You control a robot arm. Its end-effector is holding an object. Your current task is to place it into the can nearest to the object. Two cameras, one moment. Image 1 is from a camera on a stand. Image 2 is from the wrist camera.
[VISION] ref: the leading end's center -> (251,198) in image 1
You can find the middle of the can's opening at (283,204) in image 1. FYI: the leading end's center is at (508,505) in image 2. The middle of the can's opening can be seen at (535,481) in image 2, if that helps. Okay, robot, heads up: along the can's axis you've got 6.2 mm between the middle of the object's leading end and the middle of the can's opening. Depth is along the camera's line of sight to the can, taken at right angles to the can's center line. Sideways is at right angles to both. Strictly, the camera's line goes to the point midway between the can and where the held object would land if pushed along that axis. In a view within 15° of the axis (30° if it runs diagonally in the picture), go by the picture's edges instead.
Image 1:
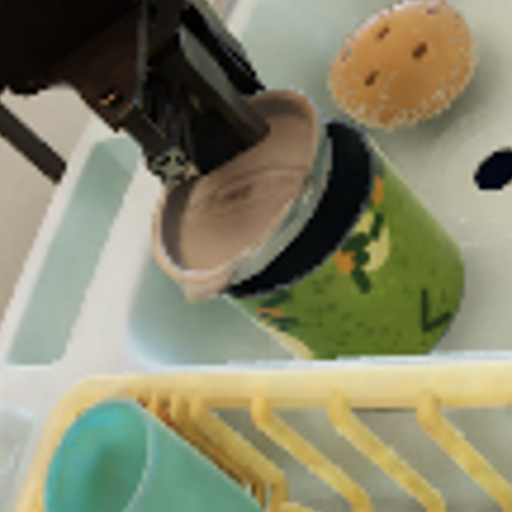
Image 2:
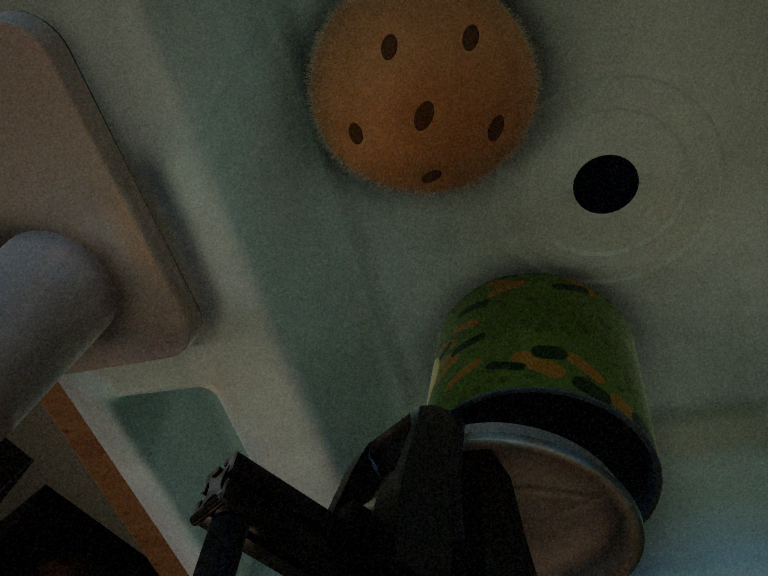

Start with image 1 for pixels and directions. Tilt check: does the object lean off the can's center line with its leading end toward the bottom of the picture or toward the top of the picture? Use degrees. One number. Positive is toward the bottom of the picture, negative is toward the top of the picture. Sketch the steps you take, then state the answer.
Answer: Leading end at (251,198)
10 mm back along its center line: (229,179)
If it were straight, that would be at (231,178)
The difference has a component of 2.1 px toward the bottom of the picture
At about 3.51 px/mm, that's 2.1 / 3.51 = 0.6 mm
Its tail end leans asin(0.6 / 10) = 3° that way, so its leading end points toward the top of the picture
Answer: -3

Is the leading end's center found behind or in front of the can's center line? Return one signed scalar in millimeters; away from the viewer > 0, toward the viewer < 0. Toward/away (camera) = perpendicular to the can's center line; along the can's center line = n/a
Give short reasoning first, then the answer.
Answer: Image 1: leading end at (251,198), can at (283,204)
Image 2: leading end at (508,505), can at (535,481)
Let g be the gap along the axis, d the offset away from image 1's camera, and s the offset downward in image 1
s ≈ 5.4 mm
In image 1 it looks 7.9 mm out along the axis: 0.8 g + 0.6 d - 0.01 s = 7.9
In image 2 it looks -6.8 mm across the axis (right is positive): -0.88 d - 0.47 s = -6.8
Solving: g = 6.3 mm, d = 4.8 mm
Answer: 4.8

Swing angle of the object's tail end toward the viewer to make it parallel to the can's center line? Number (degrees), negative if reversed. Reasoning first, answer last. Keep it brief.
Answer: If it were straight, the object would be seen about 54° from end-on
It's seen about 56° from end-on
Its tail end leans 56 - 54 = 2° away from the viewer, so its leading end points toward the viewer
Answer: 2

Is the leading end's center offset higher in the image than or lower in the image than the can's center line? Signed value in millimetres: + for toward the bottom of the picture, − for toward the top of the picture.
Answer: 5.4

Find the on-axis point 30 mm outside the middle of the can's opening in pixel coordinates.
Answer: (222,142)

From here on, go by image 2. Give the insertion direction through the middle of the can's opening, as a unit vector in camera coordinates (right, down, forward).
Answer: [0.17, -0.52, 0.84]

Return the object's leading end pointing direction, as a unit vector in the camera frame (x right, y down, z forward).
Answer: [0.21, -0.55, 0.81]

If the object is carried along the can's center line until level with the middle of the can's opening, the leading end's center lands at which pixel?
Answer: (509,487)

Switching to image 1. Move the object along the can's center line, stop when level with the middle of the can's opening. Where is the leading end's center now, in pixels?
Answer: (263,210)
